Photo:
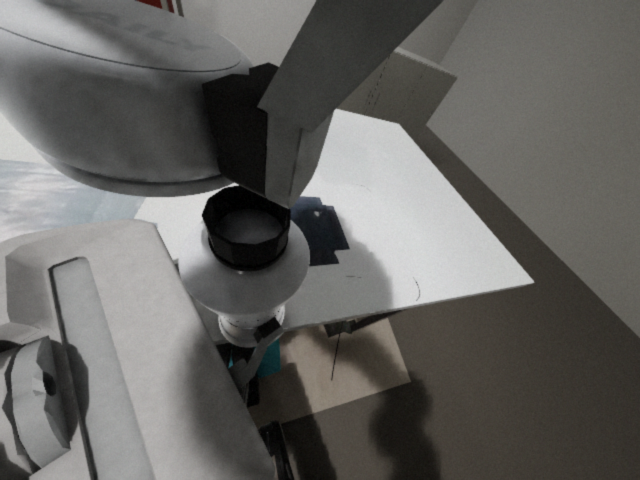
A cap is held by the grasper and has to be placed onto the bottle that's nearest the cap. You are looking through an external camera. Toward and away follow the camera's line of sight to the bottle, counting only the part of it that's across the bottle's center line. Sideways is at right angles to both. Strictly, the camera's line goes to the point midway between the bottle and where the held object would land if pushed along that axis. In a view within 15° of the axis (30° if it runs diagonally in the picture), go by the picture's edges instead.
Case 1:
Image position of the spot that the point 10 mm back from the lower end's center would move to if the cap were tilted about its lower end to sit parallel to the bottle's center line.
[154, 90]
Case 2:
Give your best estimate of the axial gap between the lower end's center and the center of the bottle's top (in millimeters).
31 mm
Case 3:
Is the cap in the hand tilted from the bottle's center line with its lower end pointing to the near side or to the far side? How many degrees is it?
0°
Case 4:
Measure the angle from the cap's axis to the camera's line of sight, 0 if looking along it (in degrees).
60°
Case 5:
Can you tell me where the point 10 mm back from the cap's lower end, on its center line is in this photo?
[154, 90]
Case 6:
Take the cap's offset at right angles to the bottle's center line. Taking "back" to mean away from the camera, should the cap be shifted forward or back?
back
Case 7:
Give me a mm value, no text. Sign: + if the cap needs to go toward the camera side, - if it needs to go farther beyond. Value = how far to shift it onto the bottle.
-2
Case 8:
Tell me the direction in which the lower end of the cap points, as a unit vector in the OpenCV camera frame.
[-0.28, 0.57, 0.78]
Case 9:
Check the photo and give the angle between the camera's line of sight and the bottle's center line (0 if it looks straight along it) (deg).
42°
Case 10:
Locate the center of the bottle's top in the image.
[250, 212]
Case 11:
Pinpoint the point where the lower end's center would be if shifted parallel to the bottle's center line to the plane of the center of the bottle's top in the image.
[200, 221]
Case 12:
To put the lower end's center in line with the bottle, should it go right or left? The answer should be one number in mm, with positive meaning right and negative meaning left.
18
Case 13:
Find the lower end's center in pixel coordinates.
[171, 139]
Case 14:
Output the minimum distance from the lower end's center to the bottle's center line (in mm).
18 mm
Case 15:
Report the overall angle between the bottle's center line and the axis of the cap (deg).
0°
